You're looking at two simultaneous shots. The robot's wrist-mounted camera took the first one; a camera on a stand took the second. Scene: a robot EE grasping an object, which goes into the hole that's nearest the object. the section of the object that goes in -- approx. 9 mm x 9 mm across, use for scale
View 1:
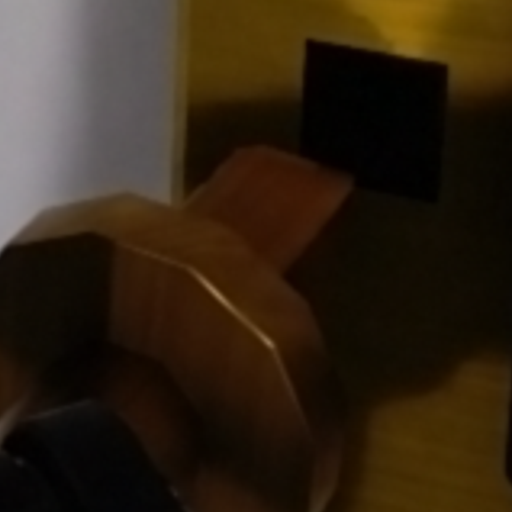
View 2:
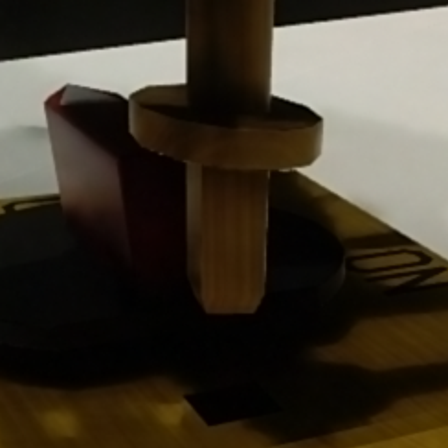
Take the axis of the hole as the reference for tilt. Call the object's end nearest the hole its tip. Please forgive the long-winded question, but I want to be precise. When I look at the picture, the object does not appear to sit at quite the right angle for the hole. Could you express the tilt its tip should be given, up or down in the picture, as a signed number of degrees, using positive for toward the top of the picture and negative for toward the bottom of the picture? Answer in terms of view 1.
-6°
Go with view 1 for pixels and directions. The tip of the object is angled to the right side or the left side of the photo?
It is angled to the right side.
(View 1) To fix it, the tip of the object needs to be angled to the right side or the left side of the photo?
It needs to be angled to the left side.
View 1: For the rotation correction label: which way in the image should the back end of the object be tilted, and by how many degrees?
Right, 3°
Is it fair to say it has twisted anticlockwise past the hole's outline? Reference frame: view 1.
No
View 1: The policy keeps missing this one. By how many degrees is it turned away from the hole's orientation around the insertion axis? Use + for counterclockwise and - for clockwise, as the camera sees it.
-6°
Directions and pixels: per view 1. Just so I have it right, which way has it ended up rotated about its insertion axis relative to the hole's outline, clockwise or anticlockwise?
Clockwise
